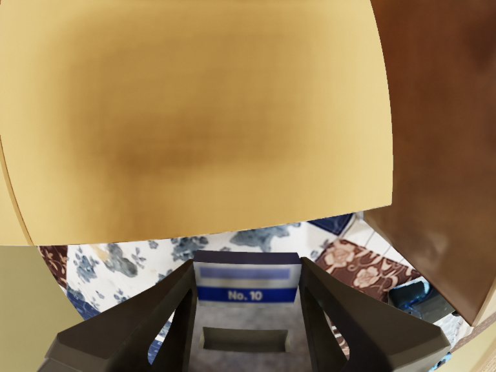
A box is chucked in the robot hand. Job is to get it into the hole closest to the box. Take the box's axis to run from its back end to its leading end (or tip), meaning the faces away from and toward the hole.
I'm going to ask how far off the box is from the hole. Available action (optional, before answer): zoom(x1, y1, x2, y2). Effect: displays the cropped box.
zoom(160, 212, 320, 372)
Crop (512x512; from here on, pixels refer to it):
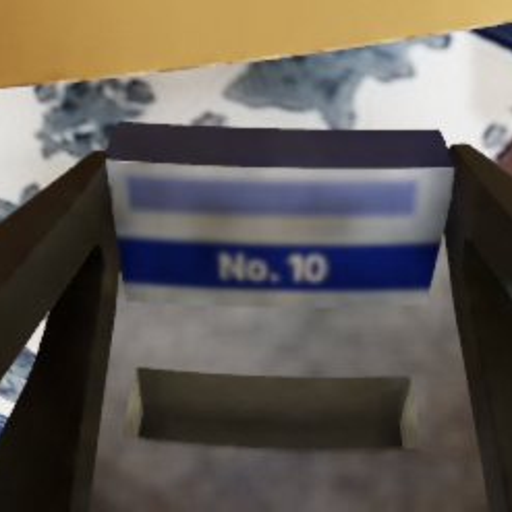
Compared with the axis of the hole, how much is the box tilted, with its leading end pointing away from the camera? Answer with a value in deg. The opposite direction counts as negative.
-5
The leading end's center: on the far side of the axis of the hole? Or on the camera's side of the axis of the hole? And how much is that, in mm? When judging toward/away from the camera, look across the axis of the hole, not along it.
3.6 mm to the far side
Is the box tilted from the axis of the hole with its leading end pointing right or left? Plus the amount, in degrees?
1° right
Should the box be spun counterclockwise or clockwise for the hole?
Clockwise
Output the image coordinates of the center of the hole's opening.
(272, 411)
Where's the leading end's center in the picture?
(276, 284)
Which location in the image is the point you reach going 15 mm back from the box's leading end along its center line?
(279, 213)
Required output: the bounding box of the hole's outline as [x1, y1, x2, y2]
[121, 366, 421, 447]
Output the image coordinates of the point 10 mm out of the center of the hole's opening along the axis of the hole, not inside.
(274, 382)
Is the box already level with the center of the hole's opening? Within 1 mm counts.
no
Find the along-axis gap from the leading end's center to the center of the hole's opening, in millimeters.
33.3
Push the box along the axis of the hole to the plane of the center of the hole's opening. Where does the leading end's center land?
(270, 397)
